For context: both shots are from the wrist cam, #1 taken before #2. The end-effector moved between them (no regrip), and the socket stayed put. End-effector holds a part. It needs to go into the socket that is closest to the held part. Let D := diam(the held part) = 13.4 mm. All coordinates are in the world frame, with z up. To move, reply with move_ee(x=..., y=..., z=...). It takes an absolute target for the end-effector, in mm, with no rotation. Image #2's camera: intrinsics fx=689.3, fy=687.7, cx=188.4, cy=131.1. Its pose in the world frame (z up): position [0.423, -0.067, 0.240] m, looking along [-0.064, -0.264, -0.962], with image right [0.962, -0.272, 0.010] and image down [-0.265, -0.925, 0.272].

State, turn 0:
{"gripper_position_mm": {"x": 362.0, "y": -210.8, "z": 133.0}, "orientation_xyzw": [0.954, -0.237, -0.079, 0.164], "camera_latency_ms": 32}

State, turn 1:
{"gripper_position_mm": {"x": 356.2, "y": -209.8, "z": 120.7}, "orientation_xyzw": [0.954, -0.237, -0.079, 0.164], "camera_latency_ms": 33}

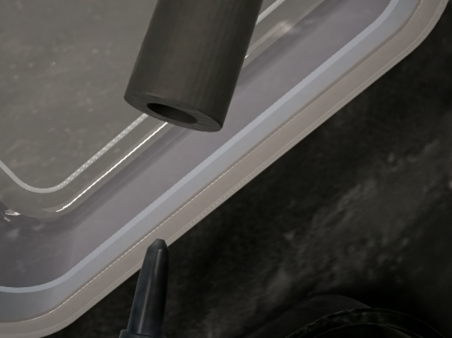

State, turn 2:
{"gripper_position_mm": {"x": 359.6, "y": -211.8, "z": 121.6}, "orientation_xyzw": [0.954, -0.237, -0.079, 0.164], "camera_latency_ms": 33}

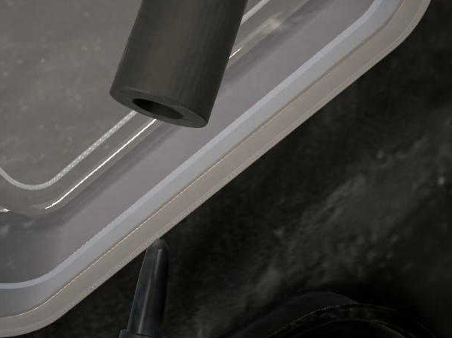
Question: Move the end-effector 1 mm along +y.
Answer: move_ee(x=359.6, y=-210.8, z=121.6)
